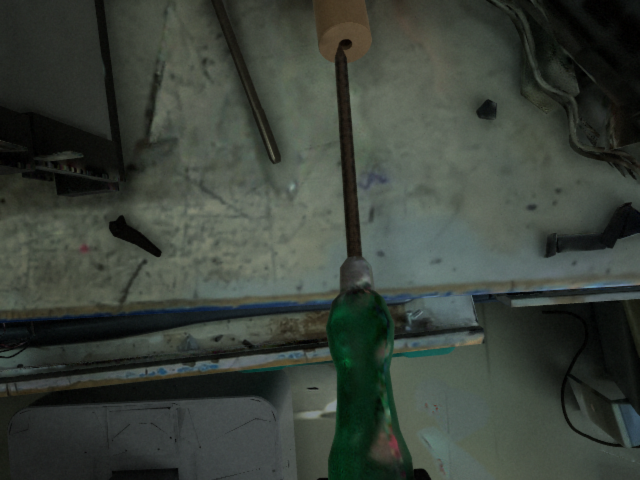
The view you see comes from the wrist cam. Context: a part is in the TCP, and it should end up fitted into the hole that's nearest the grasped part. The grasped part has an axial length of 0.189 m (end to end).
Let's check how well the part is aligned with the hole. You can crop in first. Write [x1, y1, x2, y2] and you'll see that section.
[280, 20, 390, 130]
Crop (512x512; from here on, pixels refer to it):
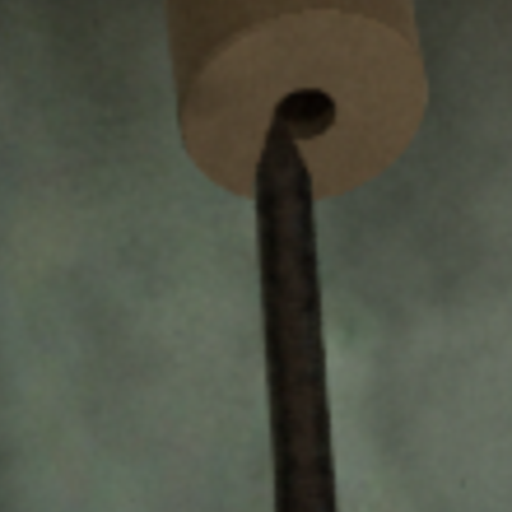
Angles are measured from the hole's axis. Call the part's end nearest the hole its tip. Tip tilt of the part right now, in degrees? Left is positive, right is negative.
-3°
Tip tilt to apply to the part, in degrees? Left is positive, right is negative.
+3°
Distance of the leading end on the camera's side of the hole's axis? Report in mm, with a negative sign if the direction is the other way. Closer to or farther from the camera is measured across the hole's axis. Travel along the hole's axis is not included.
4.7
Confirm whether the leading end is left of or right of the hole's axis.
left
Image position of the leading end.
(278, 126)
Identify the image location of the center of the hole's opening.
(303, 115)
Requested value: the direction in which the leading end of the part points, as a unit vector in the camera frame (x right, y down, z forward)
[-0.04, -0.93, 0.38]
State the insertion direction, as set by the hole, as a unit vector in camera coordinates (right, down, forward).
[-0.10, -0.92, 0.37]
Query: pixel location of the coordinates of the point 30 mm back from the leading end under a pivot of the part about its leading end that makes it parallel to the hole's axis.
(321, 415)
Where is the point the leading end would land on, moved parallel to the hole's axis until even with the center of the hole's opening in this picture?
(271, 81)
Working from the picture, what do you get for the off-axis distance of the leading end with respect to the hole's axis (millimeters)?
5.2 mm
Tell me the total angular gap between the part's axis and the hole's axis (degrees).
3°
